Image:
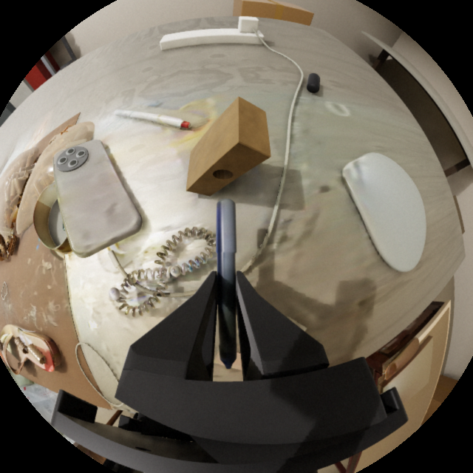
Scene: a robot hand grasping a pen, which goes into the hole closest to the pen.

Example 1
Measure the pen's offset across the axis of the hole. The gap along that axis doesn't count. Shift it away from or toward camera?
Away
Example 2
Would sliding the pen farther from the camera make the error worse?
No
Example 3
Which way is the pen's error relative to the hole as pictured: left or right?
Right
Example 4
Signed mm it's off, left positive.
-3 mm
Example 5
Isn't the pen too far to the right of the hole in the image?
Yes
